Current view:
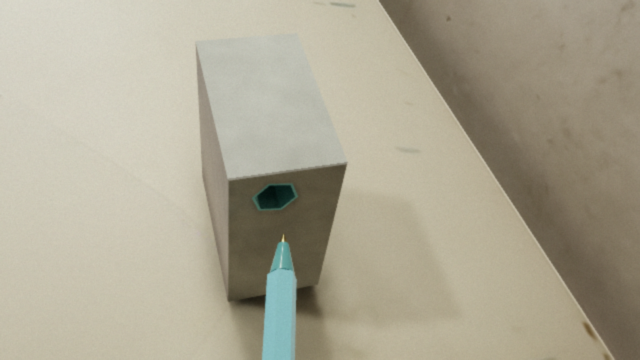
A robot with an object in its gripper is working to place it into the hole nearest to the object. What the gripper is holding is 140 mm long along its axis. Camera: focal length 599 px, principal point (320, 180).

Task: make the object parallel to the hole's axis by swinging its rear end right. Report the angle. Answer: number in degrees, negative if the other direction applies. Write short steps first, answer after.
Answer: Leading end at (283, 234)
30 mm back along its center line: (279, 332)
If it were straight, that would be at (311, 333)
The difference has a component of 30.2 px left
At about 4.05 px/mm, that's 30.2 / 4.05 = 7.5 mm
Its rear end leans asin(7.5 / 30) = 14° that way, so its leading end points right
Answer: +14
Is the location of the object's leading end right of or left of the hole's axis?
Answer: left
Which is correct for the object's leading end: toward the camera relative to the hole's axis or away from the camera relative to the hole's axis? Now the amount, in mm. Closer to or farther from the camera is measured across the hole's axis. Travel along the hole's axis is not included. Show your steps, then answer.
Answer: Leading end at (283, 234), hole at (275, 197)
Gap along the axis ≈ 16.5 mm
Pushed straight in, it lands at (270, 188)
Its miss has a component of 9.7 px toward the camera
Scale that way ≈ 1.94 px/mm
Offset = 9.7 / 1.94 = 5.0 mm
Answer: 5.0 mm toward
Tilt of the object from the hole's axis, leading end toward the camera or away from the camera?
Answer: away
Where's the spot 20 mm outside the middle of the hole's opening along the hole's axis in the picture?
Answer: (291, 252)
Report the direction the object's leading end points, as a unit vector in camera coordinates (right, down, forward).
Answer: [-0.01, -0.74, 0.68]
